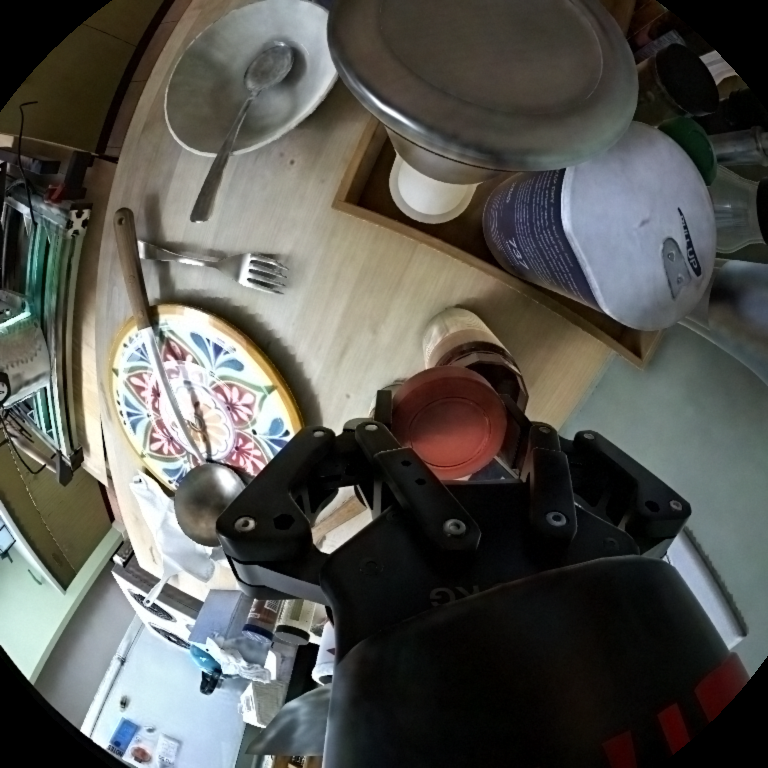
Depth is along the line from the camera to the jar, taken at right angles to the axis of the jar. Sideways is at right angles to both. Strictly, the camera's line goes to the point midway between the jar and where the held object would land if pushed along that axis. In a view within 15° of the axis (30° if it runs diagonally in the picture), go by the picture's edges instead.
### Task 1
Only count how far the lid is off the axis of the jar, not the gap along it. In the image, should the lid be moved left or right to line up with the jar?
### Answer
Right

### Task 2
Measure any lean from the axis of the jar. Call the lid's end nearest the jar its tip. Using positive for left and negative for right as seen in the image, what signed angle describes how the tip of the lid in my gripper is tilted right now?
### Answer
4°

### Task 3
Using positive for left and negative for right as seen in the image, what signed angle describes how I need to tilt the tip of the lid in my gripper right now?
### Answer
-4°
